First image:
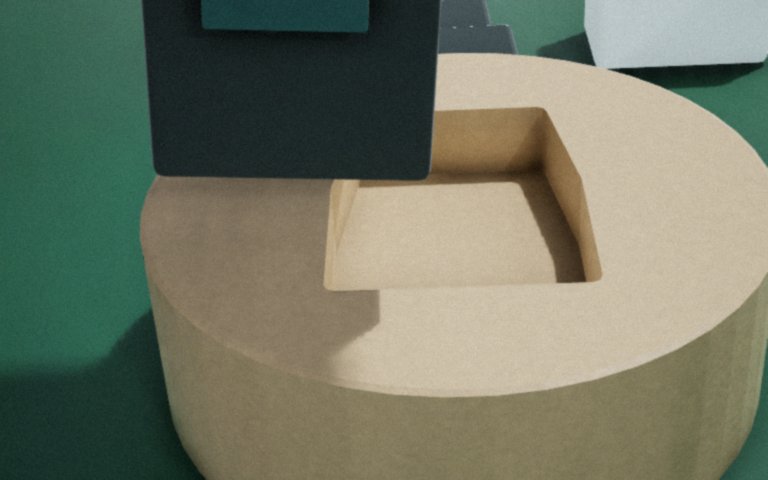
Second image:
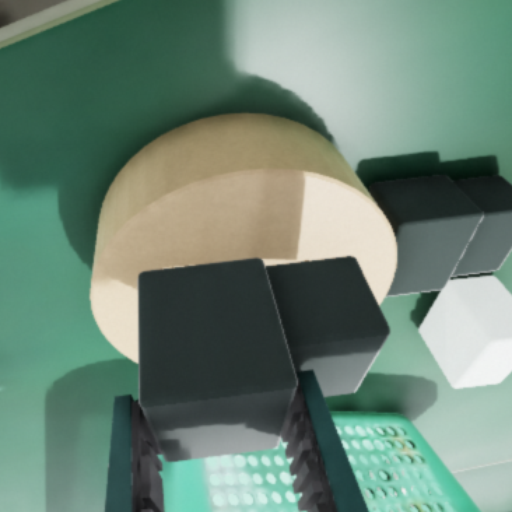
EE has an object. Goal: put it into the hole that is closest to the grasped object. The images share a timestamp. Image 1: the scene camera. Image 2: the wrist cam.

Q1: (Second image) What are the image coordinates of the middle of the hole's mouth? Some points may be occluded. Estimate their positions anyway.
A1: x=245, y=303
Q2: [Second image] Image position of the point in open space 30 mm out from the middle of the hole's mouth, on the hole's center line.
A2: x=259, y=366
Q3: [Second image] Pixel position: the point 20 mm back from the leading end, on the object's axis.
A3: x=259, y=361
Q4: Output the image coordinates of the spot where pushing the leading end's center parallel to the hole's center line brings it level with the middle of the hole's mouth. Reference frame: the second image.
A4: x=234, y=252
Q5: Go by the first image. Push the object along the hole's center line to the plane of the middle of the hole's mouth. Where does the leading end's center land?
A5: x=307, y=209
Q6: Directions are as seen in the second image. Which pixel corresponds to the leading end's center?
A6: x=246, y=304
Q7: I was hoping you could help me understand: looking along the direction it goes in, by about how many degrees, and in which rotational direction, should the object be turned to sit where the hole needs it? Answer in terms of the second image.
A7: 1.9° clockwise
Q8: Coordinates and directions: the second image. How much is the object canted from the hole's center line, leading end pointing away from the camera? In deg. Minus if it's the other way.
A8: -4.7
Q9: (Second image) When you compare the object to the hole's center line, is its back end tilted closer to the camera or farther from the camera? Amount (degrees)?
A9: 4.7° farther
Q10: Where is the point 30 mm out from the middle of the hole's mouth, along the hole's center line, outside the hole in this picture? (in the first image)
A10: x=453, y=50
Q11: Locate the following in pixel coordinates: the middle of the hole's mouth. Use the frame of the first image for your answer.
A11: x=456, y=189
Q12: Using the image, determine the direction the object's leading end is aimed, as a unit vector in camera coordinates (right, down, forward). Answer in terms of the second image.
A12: [-0.11, -0.76, 0.64]
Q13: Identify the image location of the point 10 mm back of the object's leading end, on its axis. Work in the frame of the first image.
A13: x=297, y=45
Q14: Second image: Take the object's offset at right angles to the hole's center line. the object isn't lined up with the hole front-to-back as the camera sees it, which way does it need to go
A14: back, away from the camera
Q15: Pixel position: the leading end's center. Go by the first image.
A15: x=297, y=95
